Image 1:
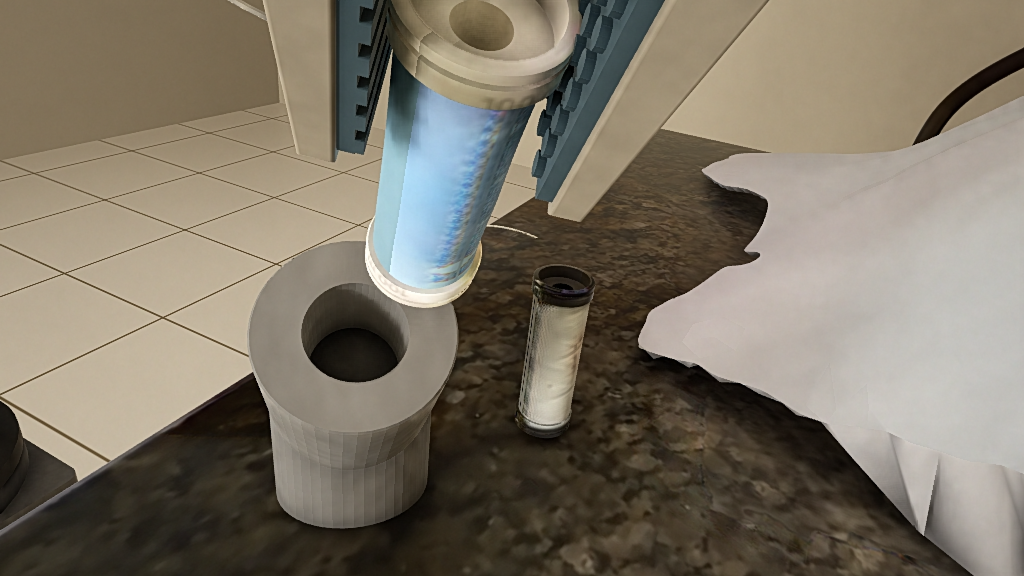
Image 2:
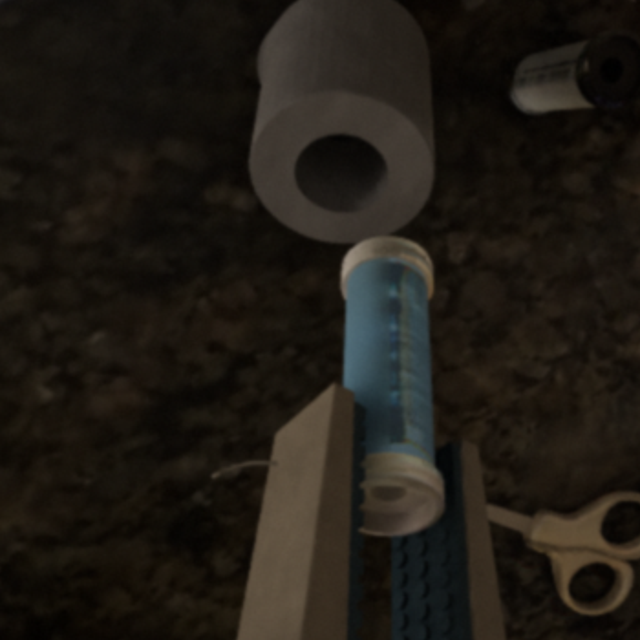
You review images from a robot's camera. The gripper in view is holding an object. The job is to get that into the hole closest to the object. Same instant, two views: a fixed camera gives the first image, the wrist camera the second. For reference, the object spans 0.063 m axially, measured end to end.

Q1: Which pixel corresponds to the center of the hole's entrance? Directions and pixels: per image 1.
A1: [356, 331]
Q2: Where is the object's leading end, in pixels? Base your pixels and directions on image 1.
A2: [421, 257]
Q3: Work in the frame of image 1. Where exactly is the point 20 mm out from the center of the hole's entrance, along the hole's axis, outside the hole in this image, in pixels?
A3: [359, 295]
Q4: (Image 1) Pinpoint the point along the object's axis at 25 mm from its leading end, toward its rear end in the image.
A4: [440, 183]
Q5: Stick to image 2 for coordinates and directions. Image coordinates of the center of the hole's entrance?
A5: [342, 175]
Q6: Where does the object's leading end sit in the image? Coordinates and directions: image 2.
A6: [387, 269]
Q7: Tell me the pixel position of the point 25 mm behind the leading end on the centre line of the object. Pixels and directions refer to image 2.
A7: [387, 355]
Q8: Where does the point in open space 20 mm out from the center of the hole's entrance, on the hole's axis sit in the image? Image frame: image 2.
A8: [339, 230]
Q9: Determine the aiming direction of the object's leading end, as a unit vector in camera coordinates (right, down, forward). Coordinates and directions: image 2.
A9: [0.01, -0.80, 0.60]
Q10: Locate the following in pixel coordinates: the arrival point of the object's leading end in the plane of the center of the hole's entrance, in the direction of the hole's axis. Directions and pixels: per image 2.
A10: [388, 181]
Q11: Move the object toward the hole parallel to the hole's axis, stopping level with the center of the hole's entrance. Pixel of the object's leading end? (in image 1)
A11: [406, 317]
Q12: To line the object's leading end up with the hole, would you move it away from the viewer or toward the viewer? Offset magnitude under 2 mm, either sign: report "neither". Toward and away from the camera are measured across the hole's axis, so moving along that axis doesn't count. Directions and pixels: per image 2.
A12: neither
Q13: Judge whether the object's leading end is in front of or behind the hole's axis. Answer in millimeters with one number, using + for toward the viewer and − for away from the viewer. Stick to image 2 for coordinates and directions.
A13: -1.2
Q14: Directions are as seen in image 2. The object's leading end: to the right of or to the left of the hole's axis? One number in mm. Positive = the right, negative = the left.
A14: +11.3
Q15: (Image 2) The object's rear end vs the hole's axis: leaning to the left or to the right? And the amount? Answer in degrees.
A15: 0 degrees
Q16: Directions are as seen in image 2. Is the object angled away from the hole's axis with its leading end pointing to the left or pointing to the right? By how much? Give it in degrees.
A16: 0 degrees
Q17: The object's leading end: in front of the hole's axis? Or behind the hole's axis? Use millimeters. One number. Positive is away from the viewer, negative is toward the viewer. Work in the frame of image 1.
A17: +4.9
